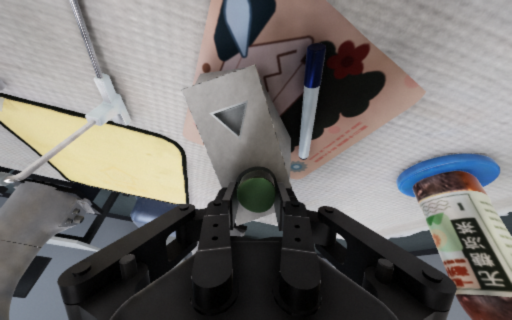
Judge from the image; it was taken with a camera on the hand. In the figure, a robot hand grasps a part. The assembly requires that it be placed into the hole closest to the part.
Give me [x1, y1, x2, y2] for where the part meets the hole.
[210, 150, 310, 250]
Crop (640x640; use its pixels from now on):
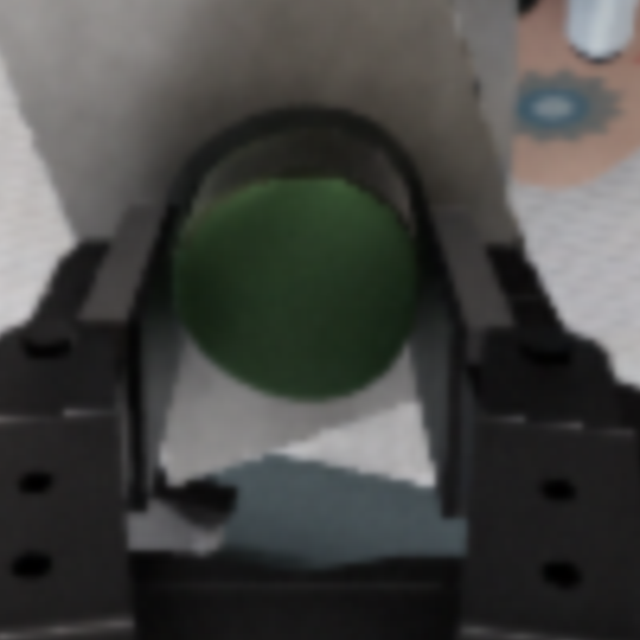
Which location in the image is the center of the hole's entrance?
[298, 234]
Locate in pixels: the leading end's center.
[303, 230]
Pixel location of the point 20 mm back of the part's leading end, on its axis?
[302, 297]
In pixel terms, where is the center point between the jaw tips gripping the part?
[297, 295]
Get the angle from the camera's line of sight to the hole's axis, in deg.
23 degrees
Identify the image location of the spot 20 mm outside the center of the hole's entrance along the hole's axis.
[312, 298]
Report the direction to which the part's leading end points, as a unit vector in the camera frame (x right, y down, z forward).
[0.01, -0.26, 0.96]
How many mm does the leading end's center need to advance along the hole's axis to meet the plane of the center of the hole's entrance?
2.8 mm
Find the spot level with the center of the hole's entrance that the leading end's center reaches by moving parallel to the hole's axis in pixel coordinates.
[301, 222]
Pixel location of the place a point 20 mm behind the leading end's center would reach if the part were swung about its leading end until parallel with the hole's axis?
[319, 295]
